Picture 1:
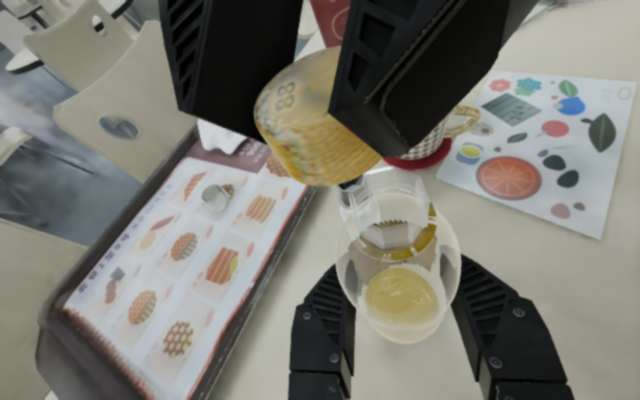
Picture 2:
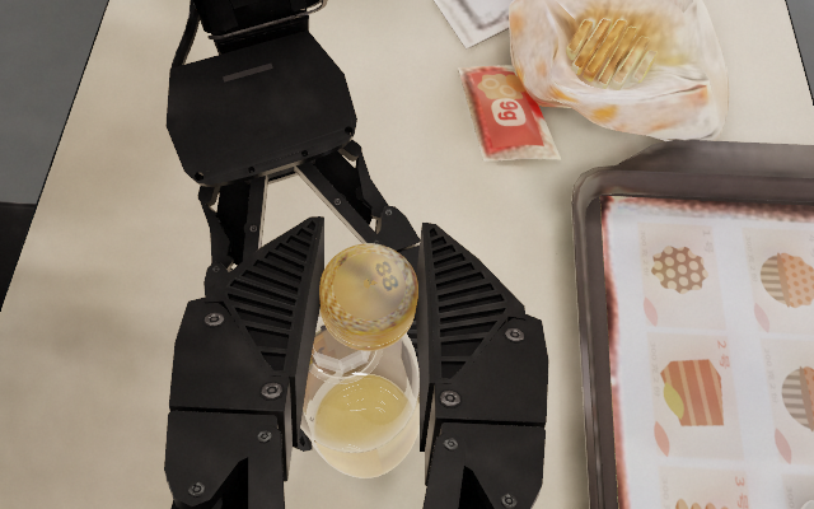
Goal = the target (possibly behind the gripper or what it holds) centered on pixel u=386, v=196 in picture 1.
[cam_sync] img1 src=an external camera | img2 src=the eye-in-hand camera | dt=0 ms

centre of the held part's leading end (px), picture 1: (335, 139)
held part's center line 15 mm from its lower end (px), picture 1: (314, 90)
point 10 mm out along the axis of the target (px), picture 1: (384, 177)
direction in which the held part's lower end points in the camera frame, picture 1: [0.35, 0.54, 0.77]
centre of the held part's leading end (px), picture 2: (368, 305)
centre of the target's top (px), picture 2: (338, 329)
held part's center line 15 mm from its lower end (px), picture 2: (369, 287)
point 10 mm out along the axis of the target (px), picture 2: (335, 319)
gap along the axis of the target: 23.7 mm
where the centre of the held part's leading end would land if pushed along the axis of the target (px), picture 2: (372, 330)
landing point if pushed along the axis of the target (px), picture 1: (351, 189)

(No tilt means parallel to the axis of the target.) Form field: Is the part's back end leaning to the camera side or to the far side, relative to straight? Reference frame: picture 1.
The back end leans 2° to the far side.

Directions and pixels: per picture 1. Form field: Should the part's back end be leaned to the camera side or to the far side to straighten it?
The back end should be leaned 2° to the camera side.

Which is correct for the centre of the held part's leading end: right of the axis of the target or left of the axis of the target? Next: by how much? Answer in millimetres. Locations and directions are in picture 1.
left, 10.6 mm

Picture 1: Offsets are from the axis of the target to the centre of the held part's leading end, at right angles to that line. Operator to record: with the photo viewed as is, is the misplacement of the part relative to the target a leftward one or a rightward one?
Leftward

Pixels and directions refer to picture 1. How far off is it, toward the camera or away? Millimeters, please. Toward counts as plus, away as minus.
-5.7 mm

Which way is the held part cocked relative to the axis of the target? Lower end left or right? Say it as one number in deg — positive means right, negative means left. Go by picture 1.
4

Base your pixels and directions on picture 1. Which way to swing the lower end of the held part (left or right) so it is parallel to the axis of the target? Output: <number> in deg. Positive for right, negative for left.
-4
